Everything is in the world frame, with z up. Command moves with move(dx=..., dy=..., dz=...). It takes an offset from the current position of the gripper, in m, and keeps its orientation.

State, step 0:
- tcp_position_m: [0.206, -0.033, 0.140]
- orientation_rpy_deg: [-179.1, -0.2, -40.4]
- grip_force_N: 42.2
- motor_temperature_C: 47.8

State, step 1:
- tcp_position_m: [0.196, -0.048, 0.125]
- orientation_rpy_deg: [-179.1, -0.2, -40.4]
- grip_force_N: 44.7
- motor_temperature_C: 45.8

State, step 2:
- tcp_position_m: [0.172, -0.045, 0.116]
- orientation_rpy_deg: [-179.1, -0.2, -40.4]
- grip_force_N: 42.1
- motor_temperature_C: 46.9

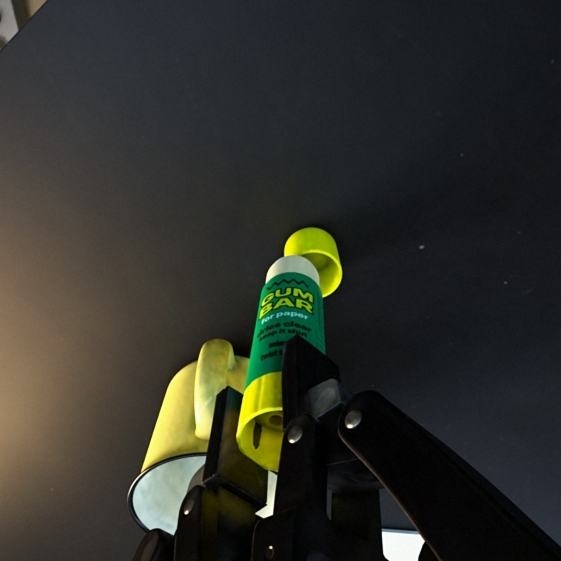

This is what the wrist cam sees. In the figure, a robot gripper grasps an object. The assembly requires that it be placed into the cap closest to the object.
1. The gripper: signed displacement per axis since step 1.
[-0.024, 0.003, -0.009]
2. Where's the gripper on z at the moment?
0.116 m
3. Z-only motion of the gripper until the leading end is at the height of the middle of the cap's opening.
move(dx=0.000, dy=0.000, dz=-0.003)
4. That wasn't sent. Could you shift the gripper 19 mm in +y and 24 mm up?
move(dx=0.000, dy=0.019, dz=0.024)
